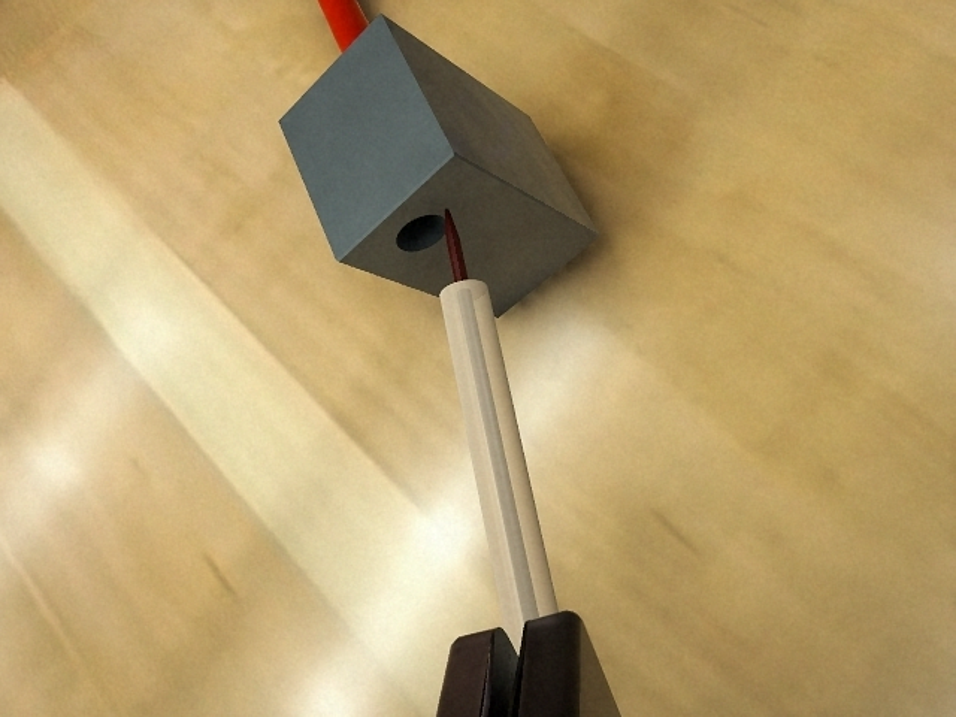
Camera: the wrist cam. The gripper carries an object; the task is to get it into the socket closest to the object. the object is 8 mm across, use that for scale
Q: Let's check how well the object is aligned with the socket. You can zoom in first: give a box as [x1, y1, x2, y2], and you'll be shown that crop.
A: [310, 80, 570, 340]
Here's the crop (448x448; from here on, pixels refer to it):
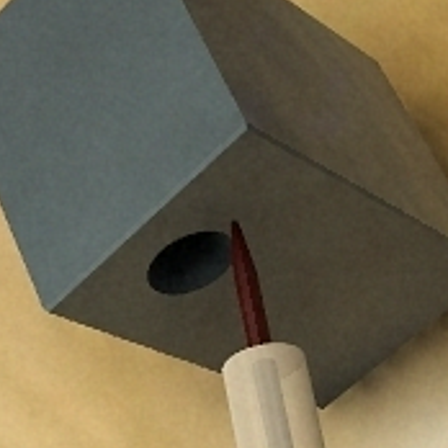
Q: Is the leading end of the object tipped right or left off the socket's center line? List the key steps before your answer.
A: Leading end at (234, 222)
20 mm back along its center line: (271, 401)
If it were straight, that would be at (313, 380)
The difference has a component of 47.2 px left
At about 10.7 px/mm, that's 47.2 / 10.7 = 4.4 mm
Its back end leans asin(4.4 / 20) = 13° that way, so its leading end points right
Answer: Right
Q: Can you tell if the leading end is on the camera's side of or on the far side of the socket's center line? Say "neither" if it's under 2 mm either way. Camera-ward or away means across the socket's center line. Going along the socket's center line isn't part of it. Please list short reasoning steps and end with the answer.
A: Leading end at (234, 222), socket at (191, 263)
Gap along the axis ≈ 1.3 mm
Pushed straight in, it lands at (229, 212)
Its miss has a component of 28.9 px towards the camera
Scale that way ≈ 5.82 px/mm
Offset = 28.9 / 5.82 = 5.0 mm
Answer: Camera's side
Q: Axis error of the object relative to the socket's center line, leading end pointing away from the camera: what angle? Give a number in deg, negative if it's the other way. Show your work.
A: If it were straight, the object would be seen about 55° from end-on
It's seen about 58° from end-on
Its back end leans 58 - 55 = 3° away from the camera, so its leading end points towards the camera
Answer: -3
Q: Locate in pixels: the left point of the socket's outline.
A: (149, 284)
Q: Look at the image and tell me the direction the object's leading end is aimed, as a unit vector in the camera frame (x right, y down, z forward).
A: [-0.19, -0.90, 0.39]
